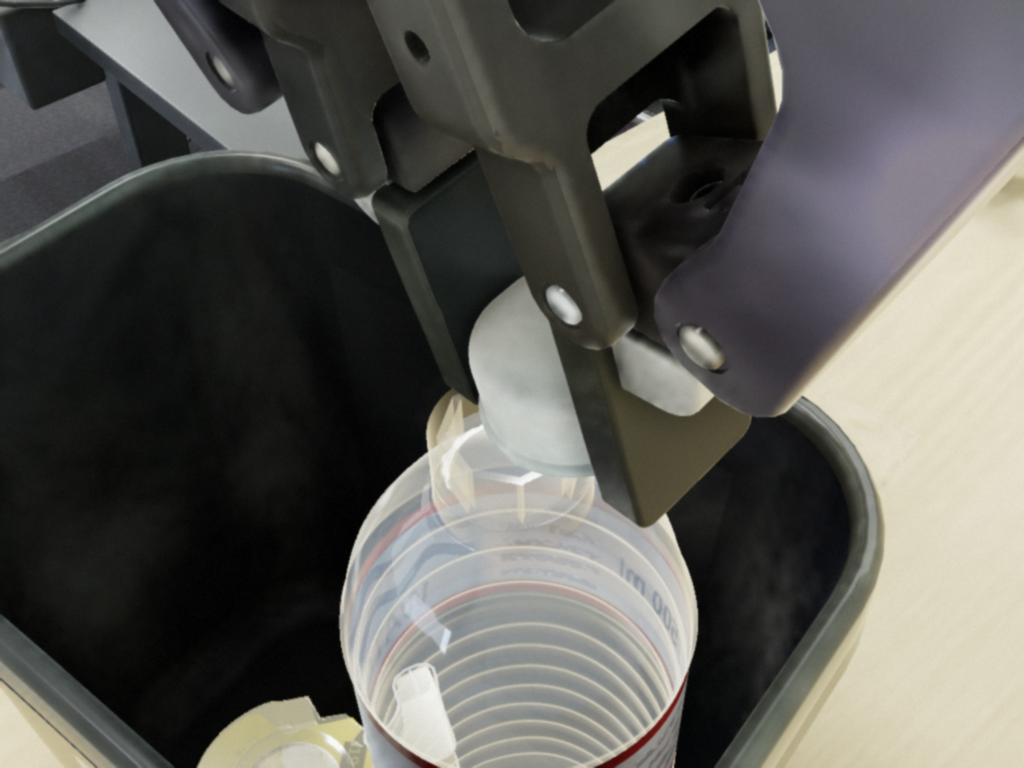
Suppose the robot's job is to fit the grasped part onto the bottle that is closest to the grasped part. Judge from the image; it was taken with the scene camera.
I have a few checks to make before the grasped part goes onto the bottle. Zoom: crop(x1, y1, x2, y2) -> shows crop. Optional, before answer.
crop(310, 210, 860, 760)
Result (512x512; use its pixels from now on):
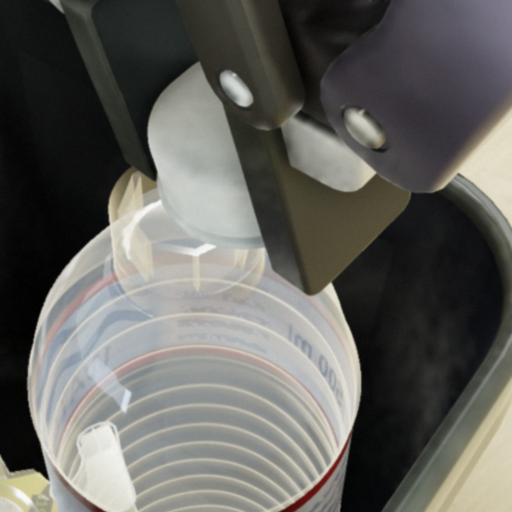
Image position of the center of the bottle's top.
[186, 202]
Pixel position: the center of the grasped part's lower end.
[256, 168]
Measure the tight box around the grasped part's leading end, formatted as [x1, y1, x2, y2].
[159, 95, 358, 250]
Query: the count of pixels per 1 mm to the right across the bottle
6.2
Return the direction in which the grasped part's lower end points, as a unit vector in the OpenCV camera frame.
[0.22, 0.64, 0.73]
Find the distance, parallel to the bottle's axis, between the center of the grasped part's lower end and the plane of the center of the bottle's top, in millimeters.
15.9 mm
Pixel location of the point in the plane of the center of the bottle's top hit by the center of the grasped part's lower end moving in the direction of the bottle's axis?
[254, 238]
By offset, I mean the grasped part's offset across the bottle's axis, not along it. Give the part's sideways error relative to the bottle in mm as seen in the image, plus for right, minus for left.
+10.7 mm
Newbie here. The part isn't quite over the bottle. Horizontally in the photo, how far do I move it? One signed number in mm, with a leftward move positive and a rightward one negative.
+10.7 mm
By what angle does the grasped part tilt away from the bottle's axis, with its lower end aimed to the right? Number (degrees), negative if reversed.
+11
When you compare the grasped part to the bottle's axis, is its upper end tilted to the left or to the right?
Left
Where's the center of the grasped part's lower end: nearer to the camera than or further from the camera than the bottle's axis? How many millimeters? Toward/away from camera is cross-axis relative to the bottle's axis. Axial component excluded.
Nearer, 7.6 mm
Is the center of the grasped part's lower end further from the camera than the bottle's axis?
No
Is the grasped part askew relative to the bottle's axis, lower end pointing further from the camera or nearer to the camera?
Further
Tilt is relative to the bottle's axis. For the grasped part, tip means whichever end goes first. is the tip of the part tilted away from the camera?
yes
